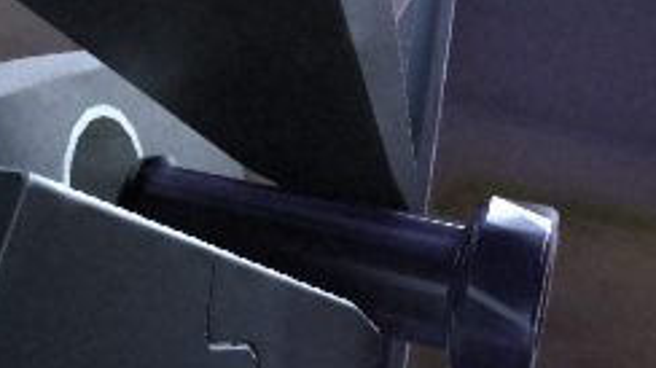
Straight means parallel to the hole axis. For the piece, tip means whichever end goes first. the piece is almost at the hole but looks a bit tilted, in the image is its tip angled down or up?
its tip is angled up.

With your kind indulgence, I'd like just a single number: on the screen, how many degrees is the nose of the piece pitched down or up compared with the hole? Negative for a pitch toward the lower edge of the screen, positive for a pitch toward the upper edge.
+14°

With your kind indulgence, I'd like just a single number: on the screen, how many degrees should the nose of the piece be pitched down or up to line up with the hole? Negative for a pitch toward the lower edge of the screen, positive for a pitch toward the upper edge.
-14°

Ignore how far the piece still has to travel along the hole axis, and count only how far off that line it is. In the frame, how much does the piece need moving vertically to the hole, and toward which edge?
3.3 mm, toward the top edge

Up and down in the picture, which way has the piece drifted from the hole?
Down

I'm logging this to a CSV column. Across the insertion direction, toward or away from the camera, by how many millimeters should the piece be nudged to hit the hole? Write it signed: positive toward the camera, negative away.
1.8

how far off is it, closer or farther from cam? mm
farther, 1.8 mm
